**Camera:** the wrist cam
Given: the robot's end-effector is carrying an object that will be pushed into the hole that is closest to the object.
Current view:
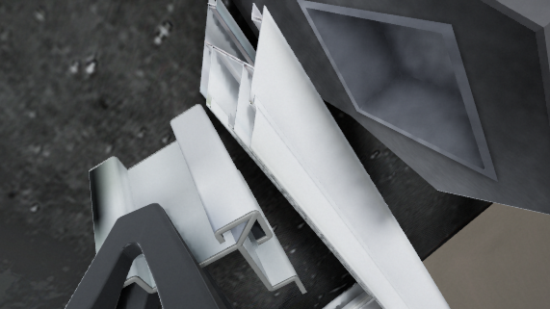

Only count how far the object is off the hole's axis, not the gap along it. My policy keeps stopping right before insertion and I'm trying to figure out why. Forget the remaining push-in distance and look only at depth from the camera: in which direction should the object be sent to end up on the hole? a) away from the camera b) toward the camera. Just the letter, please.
a
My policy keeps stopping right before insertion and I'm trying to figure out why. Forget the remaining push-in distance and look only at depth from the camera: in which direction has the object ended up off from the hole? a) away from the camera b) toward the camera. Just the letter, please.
b
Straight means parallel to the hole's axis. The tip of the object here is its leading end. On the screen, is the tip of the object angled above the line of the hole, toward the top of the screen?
No
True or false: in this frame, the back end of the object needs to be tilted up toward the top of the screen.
False
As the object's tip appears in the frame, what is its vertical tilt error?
Tip tilted down
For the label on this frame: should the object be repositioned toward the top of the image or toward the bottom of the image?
Bottom
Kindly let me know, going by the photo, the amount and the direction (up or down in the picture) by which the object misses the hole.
Up, 1.3 mm
